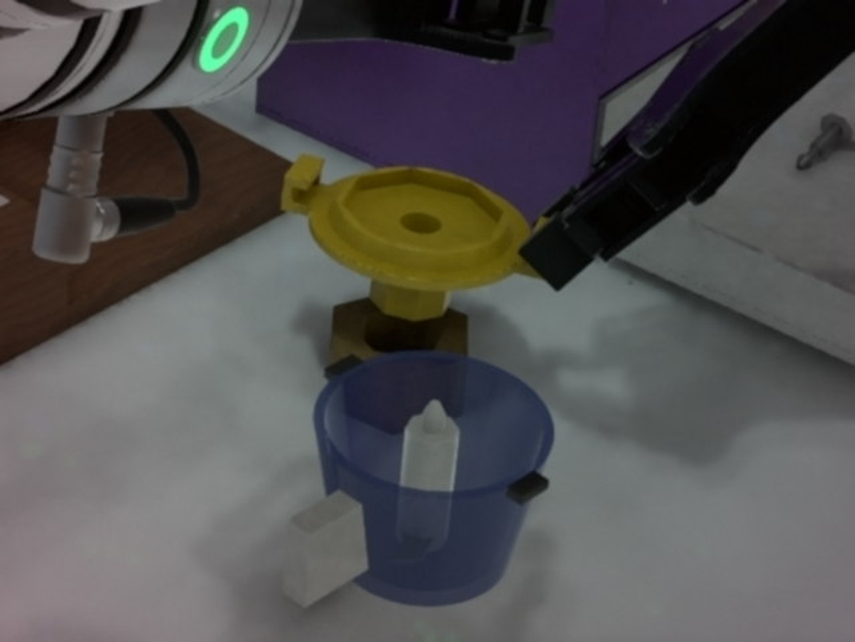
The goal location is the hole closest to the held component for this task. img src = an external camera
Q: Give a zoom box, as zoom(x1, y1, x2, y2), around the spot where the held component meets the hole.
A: zoom(290, 170, 540, 420)
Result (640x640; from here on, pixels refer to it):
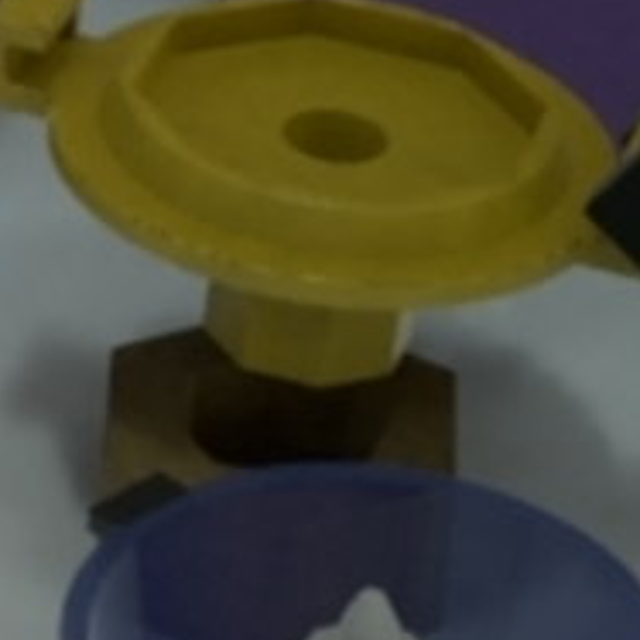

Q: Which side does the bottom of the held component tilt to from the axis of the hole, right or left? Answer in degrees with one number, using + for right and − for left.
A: -2.7

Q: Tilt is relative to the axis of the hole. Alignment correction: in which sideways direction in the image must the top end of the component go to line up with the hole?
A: Left

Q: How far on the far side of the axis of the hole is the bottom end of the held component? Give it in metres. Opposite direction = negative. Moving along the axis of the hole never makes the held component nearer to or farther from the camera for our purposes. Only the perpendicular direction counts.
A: 0.014

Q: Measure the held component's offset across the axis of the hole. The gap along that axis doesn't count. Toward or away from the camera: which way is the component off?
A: Away from the camera

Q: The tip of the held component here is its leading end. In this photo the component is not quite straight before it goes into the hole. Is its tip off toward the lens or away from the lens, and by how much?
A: Toward the lens, 3.9°

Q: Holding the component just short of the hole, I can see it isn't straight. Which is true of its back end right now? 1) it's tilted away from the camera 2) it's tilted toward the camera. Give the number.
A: 1

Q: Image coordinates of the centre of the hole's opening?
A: (282, 414)

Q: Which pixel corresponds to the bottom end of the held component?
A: (306, 332)

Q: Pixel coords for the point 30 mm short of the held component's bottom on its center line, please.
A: (337, 119)

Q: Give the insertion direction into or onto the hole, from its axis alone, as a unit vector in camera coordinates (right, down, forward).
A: [-0.08, 0.82, 0.57]

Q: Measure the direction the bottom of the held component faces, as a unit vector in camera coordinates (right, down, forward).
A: [-0.13, 0.85, 0.51]

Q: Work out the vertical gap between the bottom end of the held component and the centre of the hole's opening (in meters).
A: 0.003 m

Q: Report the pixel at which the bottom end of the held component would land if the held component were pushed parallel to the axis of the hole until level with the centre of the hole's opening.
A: (304, 351)

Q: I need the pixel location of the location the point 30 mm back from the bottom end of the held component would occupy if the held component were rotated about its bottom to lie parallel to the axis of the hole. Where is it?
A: (325, 126)

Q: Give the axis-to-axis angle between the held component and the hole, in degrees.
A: 4.7°
